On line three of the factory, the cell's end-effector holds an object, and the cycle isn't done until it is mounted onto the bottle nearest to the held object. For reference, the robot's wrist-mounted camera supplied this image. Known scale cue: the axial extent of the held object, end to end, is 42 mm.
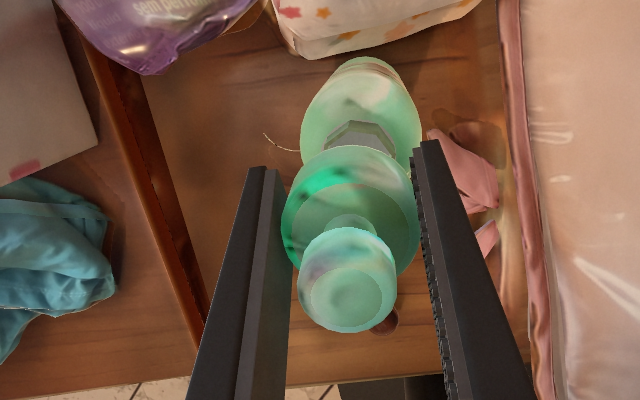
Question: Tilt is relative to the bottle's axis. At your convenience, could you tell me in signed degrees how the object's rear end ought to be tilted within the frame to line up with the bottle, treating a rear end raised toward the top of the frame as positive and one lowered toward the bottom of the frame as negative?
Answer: +5°
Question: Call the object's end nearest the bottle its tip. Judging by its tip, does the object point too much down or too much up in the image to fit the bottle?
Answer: up
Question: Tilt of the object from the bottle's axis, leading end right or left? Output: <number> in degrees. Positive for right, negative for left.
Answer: -1
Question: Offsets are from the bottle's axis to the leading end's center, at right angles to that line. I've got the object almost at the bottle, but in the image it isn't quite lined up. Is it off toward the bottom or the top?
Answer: top
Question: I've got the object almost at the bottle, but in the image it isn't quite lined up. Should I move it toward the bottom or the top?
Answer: bottom
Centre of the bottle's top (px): (357, 163)
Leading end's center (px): (351, 204)
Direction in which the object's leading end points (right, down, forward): [0.08, -0.42, 0.91]
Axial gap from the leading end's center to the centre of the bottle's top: 5.33 cm
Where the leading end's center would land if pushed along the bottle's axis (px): (358, 155)
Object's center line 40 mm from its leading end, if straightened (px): (342, 275)
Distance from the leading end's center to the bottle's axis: 0.33 cm
